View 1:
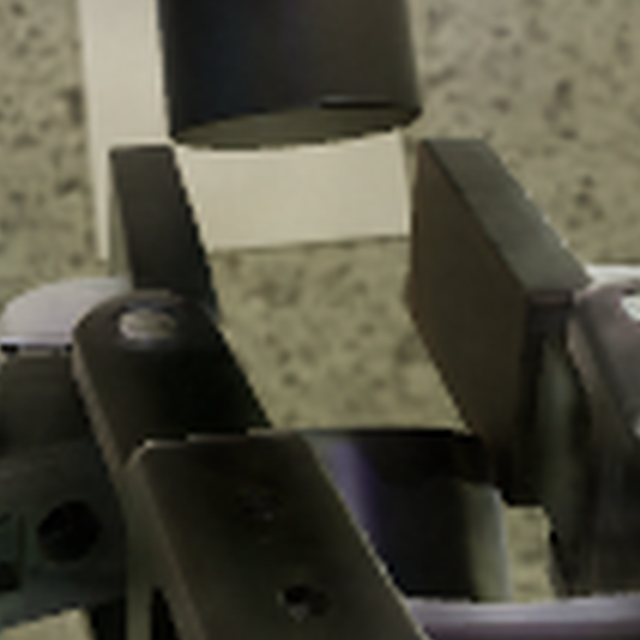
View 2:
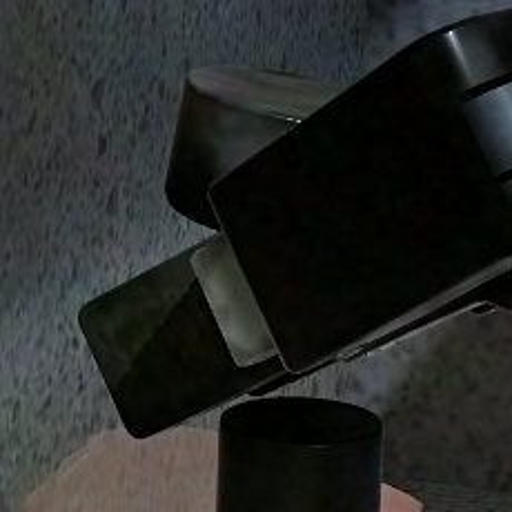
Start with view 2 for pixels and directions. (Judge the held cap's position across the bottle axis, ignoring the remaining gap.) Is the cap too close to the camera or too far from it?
Too far
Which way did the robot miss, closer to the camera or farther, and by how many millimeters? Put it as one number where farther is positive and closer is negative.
+2.3 mm
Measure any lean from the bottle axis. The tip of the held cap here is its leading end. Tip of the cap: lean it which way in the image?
Right
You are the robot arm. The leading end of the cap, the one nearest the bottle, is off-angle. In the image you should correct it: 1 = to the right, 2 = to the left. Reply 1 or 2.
1
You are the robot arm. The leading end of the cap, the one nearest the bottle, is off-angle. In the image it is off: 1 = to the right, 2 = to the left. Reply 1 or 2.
2
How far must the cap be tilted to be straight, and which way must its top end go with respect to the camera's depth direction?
2.3 degrees, top end away from the camera
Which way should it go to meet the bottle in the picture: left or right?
Right
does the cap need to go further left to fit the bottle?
no
